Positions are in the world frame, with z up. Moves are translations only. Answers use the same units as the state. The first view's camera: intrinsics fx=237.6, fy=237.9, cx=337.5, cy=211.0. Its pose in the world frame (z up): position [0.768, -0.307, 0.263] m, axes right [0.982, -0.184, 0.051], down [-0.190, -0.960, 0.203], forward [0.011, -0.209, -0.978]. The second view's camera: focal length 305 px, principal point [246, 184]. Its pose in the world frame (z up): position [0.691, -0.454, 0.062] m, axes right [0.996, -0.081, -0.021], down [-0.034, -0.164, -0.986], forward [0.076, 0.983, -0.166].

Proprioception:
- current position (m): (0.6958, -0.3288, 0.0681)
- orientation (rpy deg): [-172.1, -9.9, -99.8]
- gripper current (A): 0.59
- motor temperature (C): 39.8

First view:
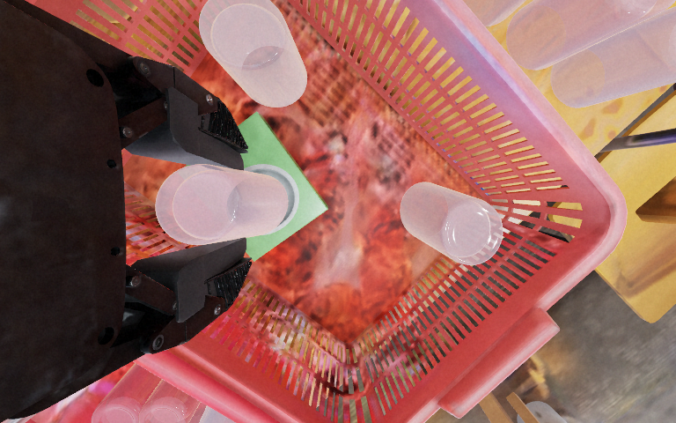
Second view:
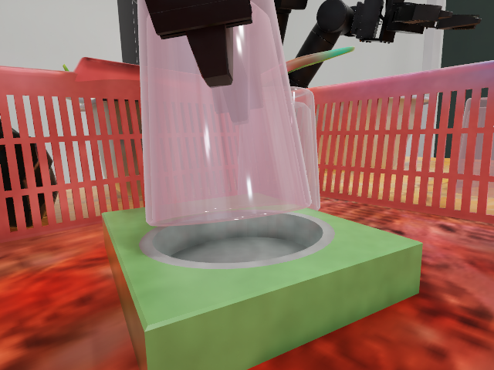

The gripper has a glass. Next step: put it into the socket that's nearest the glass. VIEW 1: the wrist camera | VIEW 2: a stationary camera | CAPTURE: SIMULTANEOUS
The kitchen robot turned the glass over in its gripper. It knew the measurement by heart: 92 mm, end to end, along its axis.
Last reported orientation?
[-172.1, -9.9, -99.8]

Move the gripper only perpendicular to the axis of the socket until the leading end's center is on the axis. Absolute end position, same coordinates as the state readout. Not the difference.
(0.6988, -0.3262, 0.0681)

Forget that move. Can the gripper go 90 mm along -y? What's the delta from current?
(0.0000, -0.0900, 0.0000)
